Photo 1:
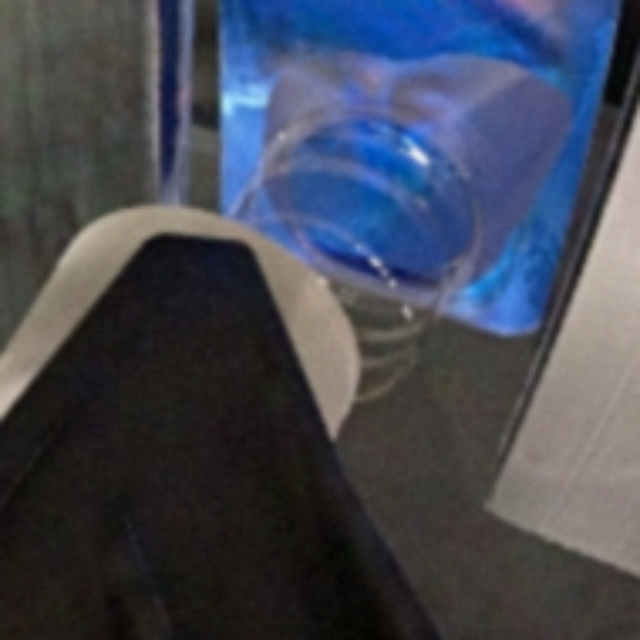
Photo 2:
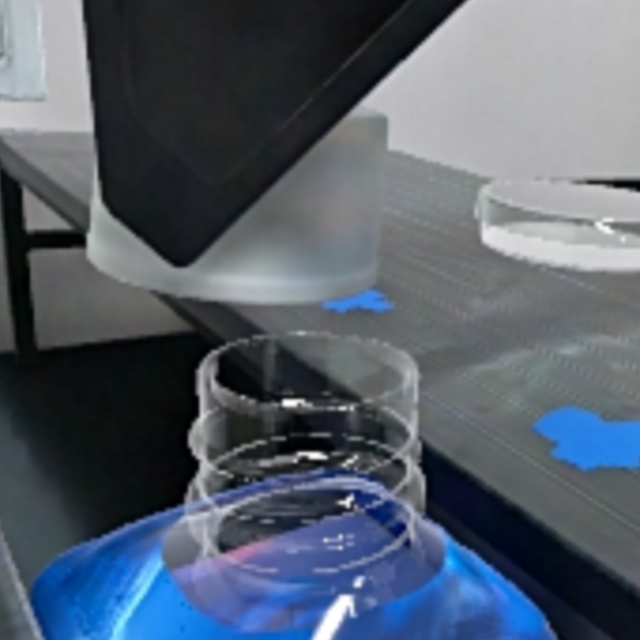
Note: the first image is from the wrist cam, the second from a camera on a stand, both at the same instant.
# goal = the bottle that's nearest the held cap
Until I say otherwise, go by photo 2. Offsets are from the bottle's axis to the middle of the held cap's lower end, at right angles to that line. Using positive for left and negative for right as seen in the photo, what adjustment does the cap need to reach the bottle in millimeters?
-10.5 mm

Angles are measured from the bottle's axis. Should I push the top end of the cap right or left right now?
Left

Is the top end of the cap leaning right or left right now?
Right

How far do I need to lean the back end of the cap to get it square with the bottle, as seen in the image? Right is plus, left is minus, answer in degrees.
-4.6°
